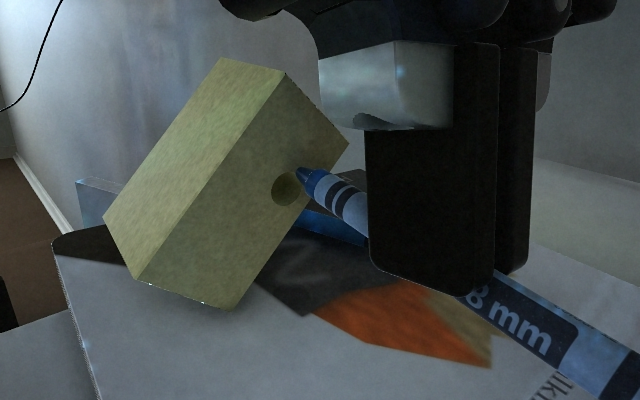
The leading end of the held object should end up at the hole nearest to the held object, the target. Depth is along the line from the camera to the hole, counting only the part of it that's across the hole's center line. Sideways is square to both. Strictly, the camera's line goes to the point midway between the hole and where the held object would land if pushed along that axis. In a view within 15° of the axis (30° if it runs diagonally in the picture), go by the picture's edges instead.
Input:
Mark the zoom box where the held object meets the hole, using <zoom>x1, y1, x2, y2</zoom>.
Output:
<zoom>250, 110, 370, 230</zoom>
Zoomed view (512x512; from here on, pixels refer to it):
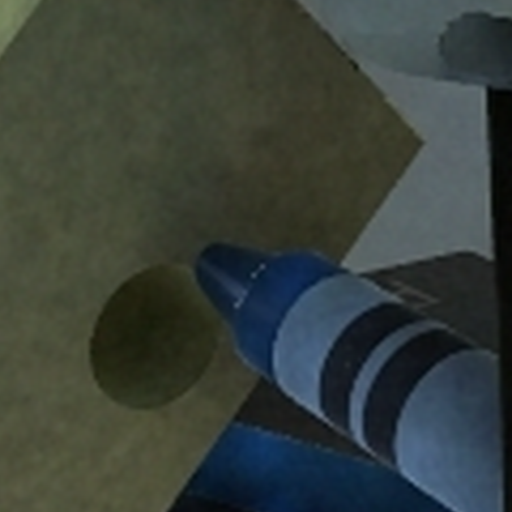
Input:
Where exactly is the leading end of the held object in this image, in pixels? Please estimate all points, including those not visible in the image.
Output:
(207, 260)
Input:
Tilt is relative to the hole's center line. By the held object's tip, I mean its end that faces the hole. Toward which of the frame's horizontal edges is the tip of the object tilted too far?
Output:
Toward the top edge
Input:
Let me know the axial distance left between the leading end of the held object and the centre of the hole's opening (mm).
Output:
1.5 mm
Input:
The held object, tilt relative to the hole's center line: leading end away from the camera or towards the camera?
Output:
towards
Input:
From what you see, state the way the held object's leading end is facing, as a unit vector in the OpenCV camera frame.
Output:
[-0.60, -0.41, 0.69]
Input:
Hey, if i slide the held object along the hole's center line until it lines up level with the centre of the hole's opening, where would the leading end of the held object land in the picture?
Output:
(194, 253)
